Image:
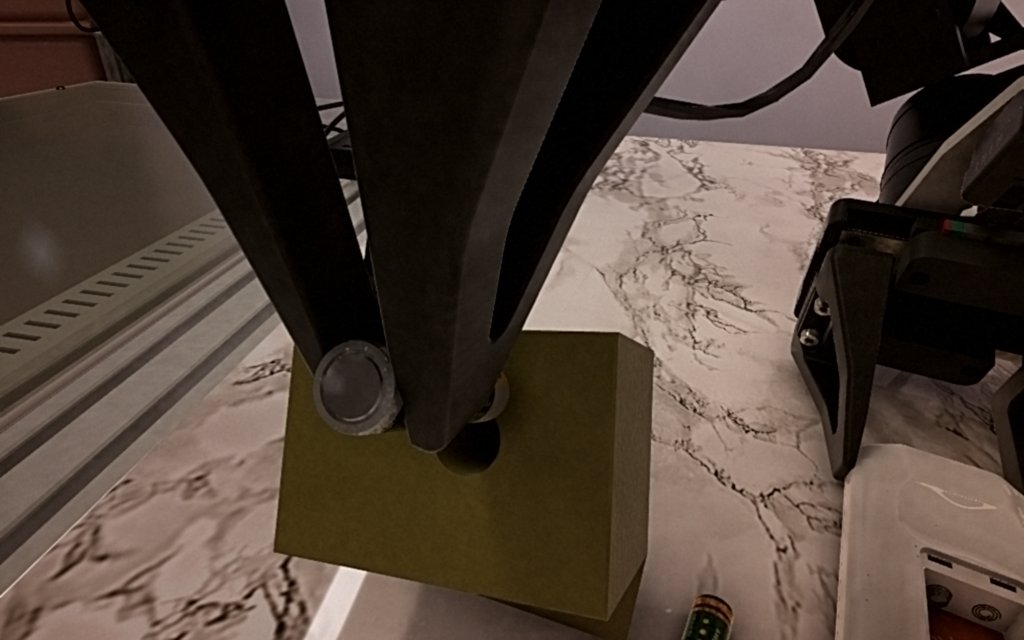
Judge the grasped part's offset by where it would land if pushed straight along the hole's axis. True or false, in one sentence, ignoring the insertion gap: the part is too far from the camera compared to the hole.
False, it is not too far from the camera.
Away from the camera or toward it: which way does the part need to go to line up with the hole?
away
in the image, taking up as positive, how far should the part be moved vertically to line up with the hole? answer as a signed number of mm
-8 mm
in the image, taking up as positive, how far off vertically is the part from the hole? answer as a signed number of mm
+8 mm
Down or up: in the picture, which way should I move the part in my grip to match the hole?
down
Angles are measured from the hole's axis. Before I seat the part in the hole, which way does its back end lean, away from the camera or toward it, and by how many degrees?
Toward the camera, by 5 degrees.
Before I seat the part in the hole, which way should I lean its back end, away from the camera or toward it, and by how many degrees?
Away from the camera, by 5 degrees.
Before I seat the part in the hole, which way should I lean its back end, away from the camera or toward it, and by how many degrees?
Away from the camera, by 5 degrees.
